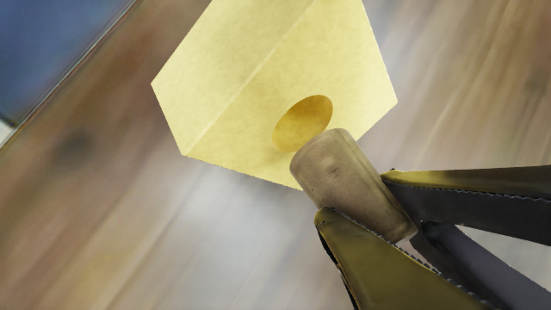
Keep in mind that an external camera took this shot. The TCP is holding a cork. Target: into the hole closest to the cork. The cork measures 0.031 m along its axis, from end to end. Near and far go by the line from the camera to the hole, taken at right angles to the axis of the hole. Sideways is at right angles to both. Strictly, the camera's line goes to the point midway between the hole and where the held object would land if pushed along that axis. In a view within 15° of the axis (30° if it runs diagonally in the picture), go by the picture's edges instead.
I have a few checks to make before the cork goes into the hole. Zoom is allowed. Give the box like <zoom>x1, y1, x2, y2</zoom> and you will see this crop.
<zoom>230, 30, 460, 260</zoom>
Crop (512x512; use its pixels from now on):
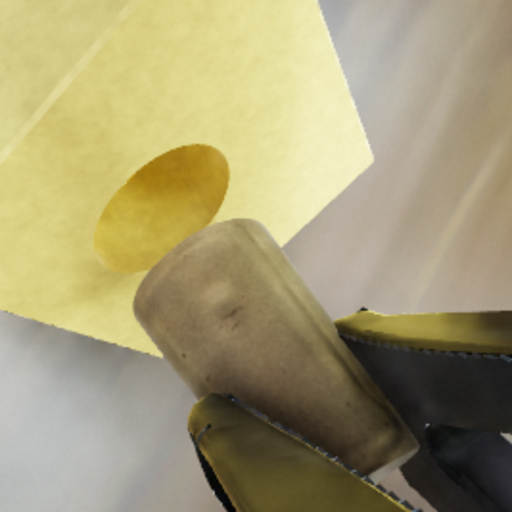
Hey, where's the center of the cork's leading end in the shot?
(200, 275)
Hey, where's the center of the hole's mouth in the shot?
(164, 214)
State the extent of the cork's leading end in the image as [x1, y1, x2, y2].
[131, 216, 266, 326]
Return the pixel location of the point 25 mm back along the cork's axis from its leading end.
(322, 438)
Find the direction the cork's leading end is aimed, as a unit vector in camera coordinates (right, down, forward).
[-0.44, -0.71, 0.55]
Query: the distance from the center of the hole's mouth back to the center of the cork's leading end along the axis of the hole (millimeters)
12.4 mm
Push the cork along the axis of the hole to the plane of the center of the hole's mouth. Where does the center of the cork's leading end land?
(150, 218)
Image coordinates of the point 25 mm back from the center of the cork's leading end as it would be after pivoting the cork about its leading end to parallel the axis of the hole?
(335, 430)
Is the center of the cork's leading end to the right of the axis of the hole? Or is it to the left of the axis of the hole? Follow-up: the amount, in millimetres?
Left, 1.9 mm
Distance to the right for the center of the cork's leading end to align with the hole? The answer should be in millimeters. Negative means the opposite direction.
1.9
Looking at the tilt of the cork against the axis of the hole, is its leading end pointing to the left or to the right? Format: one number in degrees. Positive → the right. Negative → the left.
3.7
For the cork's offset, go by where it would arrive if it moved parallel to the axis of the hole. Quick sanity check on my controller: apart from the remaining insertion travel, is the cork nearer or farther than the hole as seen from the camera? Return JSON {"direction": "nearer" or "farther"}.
{"direction": "nearer"}
